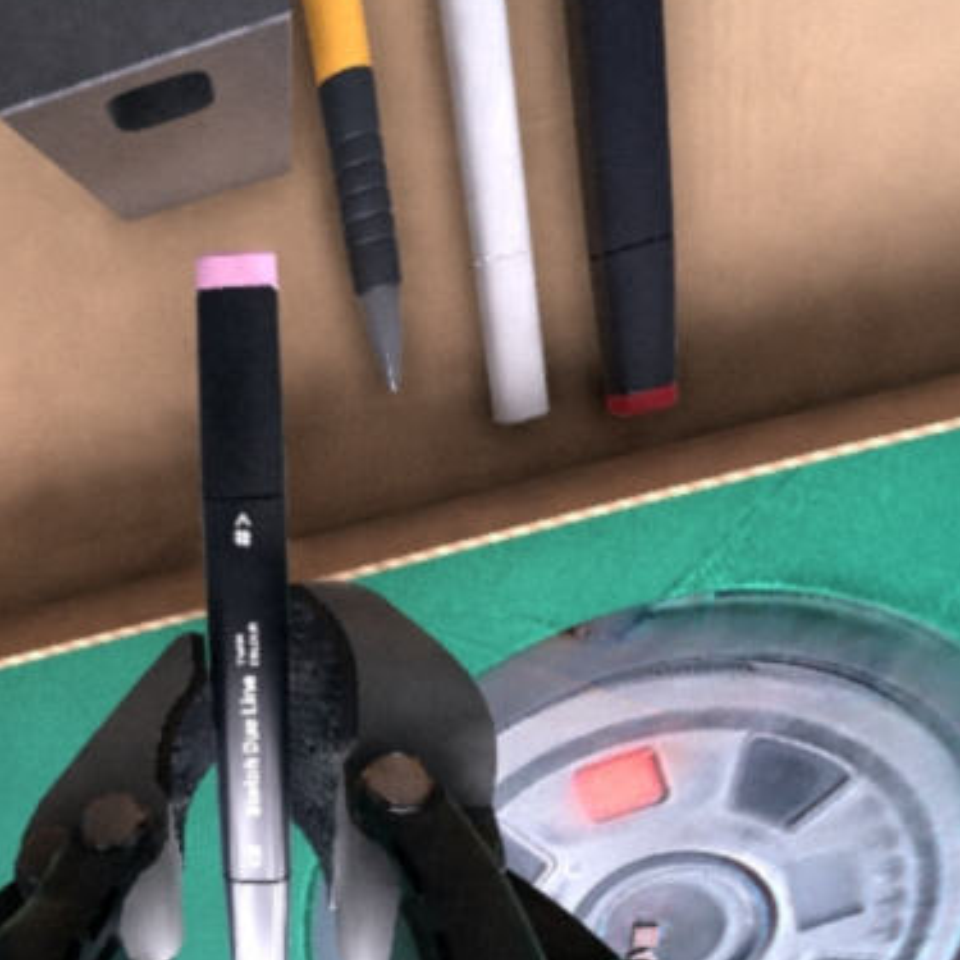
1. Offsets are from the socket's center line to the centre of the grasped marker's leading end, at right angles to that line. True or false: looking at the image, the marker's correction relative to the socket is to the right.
False

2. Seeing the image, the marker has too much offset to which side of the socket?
The right

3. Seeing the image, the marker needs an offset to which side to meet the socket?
The left

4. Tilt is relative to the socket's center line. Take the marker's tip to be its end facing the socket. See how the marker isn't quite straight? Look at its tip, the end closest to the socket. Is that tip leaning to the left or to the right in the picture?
Right

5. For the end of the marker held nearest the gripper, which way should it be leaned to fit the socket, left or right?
right

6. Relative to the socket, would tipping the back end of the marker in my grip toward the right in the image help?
Yes
